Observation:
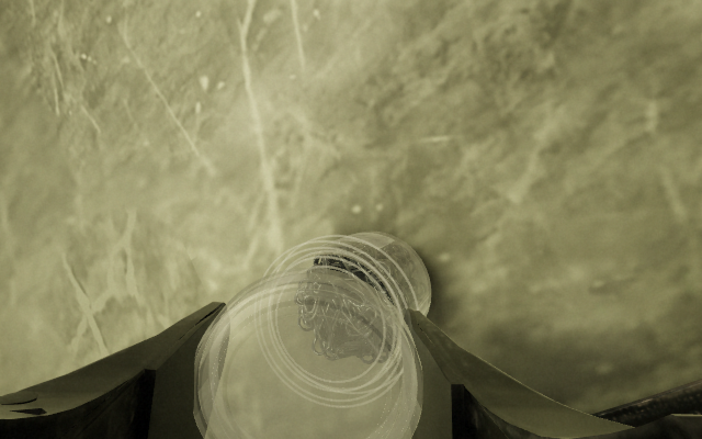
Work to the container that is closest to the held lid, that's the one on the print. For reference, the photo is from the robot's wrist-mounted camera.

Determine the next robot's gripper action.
Swing the held lid's rear end 21 deg left and 3 deg up in the image, pivoting on its leading end. Move the held lid 8.4 mm left and 1.6 mm up in the image. Then push it straight on.
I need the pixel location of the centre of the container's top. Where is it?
[327, 325]
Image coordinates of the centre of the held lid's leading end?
[310, 370]
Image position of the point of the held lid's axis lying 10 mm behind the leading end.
[307, 389]
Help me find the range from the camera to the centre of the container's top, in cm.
16.0 cm
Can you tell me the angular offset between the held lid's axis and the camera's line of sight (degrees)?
28 deg
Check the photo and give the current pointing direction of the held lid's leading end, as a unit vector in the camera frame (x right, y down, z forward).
[-0.01, -0.16, 0.99]
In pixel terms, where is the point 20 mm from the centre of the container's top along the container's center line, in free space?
[300, 346]
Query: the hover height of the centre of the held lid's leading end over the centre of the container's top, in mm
30.8 mm
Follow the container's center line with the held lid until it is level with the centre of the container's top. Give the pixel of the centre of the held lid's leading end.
[350, 333]
